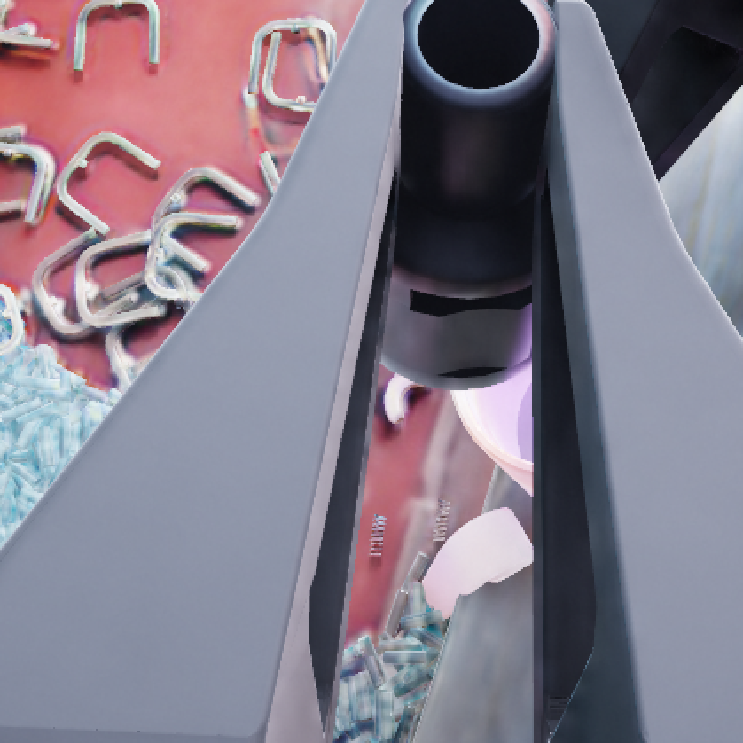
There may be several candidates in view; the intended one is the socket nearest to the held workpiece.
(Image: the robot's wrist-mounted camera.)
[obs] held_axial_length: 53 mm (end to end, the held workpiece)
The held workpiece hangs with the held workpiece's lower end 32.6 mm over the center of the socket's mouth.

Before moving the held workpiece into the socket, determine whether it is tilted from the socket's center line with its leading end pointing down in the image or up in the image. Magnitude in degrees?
down, 9 deg
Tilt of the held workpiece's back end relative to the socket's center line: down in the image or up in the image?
up
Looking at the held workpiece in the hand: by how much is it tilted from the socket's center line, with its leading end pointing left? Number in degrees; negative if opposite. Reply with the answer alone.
11
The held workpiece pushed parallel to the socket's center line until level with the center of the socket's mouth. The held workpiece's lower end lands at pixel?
(499, 340)
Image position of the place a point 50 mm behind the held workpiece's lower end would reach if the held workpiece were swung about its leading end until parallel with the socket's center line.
(358, 133)
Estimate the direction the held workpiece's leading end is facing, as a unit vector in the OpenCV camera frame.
[-0.07, 0.47, 0.88]
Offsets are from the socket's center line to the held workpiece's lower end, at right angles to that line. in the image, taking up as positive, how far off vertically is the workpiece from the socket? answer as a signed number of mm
+3.0 mm
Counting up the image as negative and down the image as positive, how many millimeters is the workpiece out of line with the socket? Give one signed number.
-3.0 mm
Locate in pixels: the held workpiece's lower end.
(458, 279)
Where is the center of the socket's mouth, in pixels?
(560, 360)
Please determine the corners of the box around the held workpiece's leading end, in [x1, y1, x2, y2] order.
[339, 174, 575, 392]
